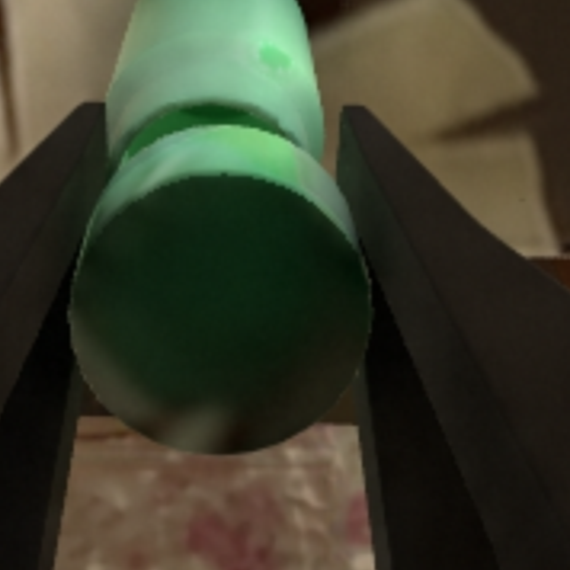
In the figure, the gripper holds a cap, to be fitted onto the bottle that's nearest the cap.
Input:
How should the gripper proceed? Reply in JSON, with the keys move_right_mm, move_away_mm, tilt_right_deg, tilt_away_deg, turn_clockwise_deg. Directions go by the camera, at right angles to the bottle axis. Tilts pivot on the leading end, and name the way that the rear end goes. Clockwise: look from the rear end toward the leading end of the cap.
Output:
{"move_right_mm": -1.6, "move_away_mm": -1.5, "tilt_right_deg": -1, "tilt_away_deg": 3, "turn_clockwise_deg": 0}

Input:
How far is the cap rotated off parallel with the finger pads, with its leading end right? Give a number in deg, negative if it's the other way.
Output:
0

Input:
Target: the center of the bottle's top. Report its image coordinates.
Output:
(209, 194)

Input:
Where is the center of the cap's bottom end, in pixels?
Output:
(221, 252)

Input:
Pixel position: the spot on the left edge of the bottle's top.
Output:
(102, 191)

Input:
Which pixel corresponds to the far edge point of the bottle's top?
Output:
(205, 290)

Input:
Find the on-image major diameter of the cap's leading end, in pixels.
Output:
270

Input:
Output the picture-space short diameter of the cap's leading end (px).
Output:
254

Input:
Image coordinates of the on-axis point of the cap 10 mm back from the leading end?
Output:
(221, 312)

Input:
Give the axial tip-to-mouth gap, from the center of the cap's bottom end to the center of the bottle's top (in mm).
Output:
9

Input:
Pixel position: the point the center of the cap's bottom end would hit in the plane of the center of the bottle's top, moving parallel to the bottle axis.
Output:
(222, 206)
